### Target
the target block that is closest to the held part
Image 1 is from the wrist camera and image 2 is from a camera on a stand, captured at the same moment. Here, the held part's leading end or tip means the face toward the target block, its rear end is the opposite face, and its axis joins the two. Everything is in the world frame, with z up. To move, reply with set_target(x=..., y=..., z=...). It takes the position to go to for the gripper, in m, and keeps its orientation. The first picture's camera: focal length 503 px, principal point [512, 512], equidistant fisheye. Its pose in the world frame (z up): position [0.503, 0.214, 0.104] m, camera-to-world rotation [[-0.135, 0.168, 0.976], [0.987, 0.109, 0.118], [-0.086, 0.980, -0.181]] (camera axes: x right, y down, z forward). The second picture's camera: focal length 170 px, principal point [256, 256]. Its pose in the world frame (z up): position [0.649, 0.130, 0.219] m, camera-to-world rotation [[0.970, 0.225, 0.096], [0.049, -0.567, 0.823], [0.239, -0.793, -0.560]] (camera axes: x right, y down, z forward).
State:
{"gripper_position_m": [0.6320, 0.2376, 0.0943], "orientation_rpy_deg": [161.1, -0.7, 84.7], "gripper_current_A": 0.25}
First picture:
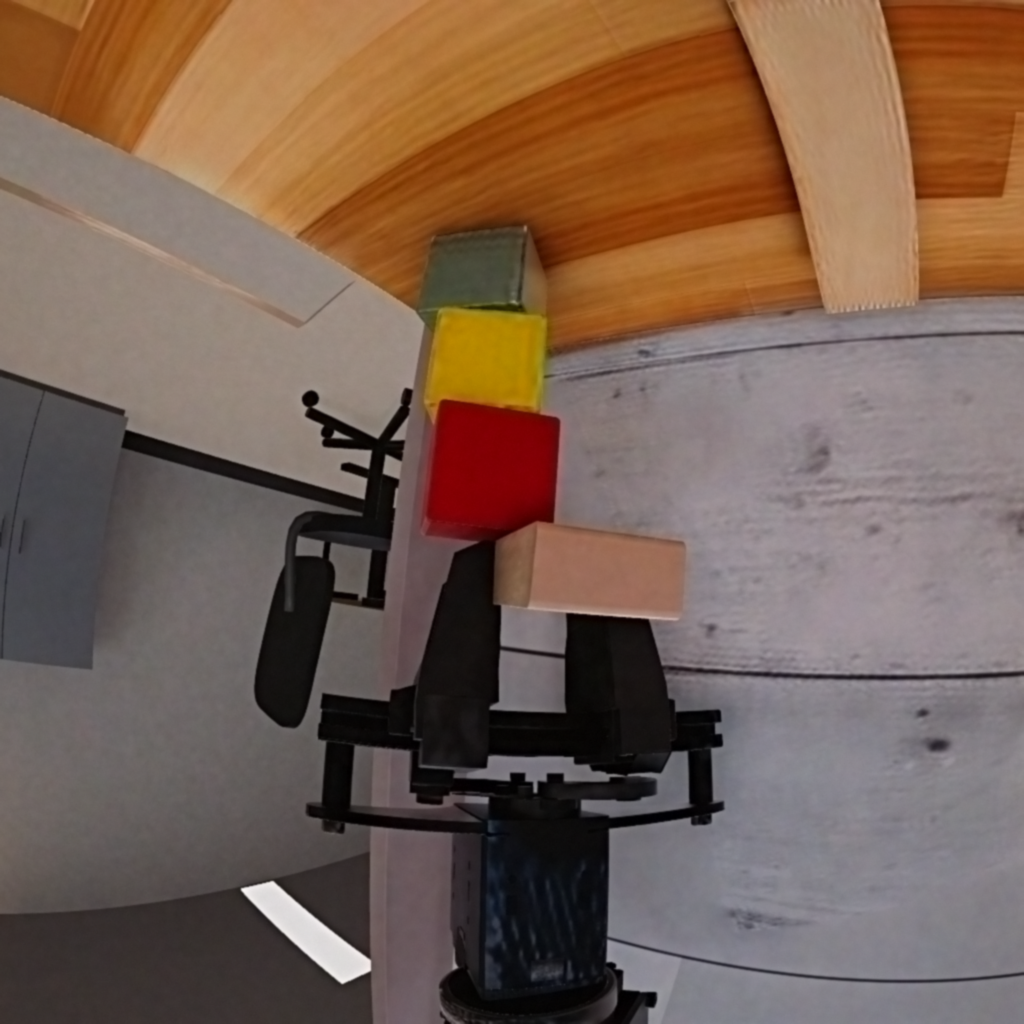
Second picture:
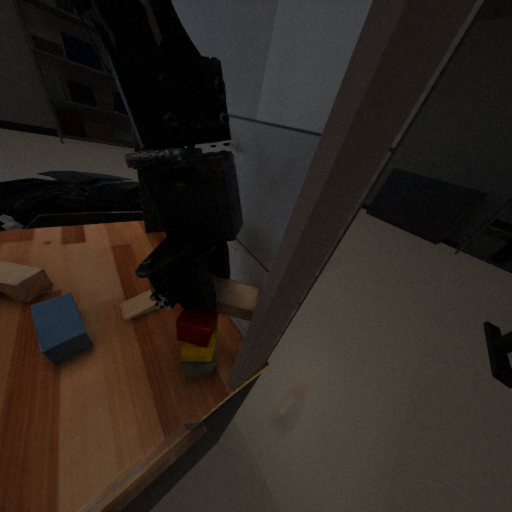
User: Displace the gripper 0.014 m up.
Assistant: set_target(x=0.6320, y=0.2376, z=0.1083)

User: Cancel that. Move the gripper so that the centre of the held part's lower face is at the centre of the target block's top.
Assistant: set_target(x=0.6303, y=0.2214, z=0.0922)

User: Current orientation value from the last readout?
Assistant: [161.1, -0.7, 84.7]
